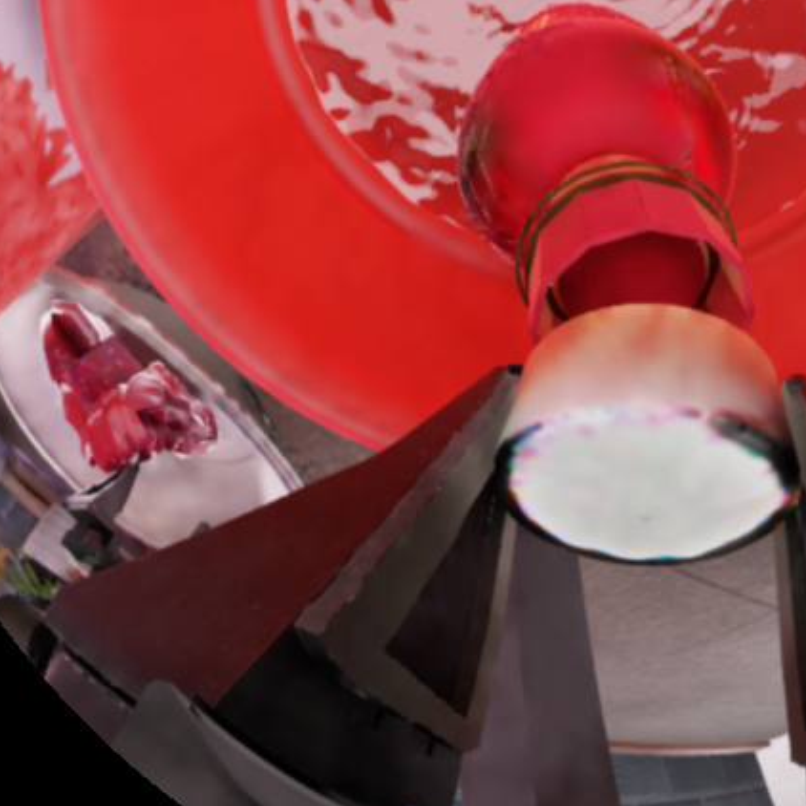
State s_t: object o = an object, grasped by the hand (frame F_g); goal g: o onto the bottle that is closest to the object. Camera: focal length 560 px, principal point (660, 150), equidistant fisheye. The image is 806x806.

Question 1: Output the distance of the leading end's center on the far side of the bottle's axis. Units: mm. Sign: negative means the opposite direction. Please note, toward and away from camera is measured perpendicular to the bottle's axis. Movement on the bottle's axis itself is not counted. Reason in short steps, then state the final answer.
Leading end at (649, 400), bottle at (646, 325)
Gap along the axis ≈ 6.6 mm
Pushed straight on, it lands at (643, 376)
Its miss has a component of 48.8 px away from the camera
Scale that way ≈ 4.07 px/mm
Offset = 48.8 / 4.07 = 12.0 mm
Answer: 12.0

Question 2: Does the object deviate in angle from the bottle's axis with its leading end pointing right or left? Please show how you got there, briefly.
Leading end at (649, 400)
20 mm back along its center line: (645, 492)
If it were straight, that would be at (673, 488)
The difference has a component of 28.2 px left
At about 6.6 px/mm, that's 28.2 / 6.6 = 4.3 mm
Its rear end leans asin(4.3 / 20) = 12° that way, so its leading end points right
Answer: Right

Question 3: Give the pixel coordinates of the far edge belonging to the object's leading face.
(671, 472)

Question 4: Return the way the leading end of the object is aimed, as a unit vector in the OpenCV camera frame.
[0.02, -0.37, 0.93]

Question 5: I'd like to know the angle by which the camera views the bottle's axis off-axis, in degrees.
39°

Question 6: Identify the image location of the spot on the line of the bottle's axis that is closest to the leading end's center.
(653, 348)
